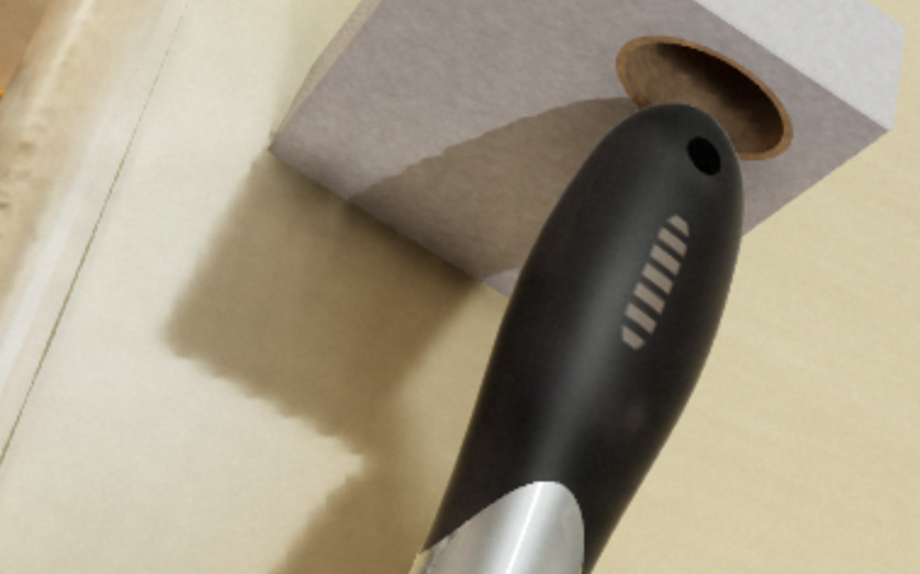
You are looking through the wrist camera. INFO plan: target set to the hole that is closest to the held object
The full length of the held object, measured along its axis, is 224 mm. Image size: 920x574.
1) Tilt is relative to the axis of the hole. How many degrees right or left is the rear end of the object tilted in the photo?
6° left.
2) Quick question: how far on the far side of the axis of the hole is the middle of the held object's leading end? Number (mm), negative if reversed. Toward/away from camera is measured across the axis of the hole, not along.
0
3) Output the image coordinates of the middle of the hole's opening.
(704, 99)
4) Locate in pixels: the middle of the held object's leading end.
(701, 118)
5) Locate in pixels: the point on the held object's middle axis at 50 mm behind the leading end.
(601, 352)
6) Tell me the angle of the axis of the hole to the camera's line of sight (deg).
45°
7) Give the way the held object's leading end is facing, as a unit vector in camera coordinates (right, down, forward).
[0.39, -0.65, 0.65]
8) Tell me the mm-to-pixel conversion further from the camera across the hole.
4.4
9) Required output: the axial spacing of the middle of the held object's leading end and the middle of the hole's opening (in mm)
4 mm
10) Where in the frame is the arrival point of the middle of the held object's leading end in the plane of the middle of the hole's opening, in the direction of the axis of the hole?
(705, 102)
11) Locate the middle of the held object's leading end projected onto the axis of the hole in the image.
(700, 115)
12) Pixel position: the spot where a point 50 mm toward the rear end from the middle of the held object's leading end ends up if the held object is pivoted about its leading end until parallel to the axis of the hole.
(635, 367)
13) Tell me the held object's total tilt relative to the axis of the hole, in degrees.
6°
